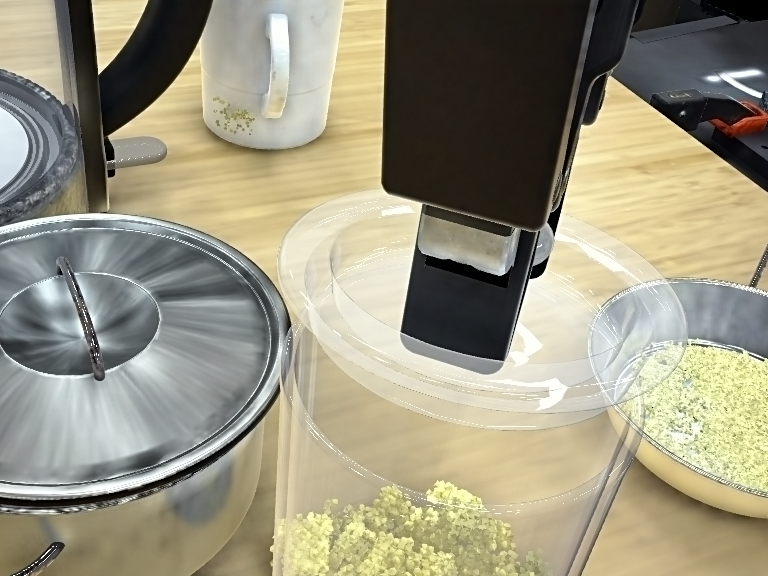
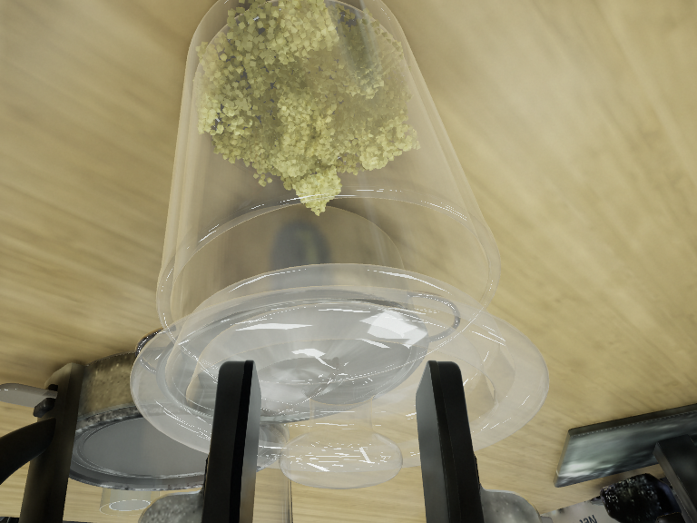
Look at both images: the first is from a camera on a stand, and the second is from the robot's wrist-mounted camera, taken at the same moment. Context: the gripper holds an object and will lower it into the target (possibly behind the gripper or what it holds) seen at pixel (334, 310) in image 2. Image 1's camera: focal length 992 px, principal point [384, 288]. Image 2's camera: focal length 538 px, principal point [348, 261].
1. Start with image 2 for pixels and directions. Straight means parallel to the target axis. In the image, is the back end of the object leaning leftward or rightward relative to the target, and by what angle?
Leftward, 7°
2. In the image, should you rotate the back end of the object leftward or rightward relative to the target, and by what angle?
Rightward, 7°
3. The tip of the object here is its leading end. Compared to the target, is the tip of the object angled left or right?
Right.
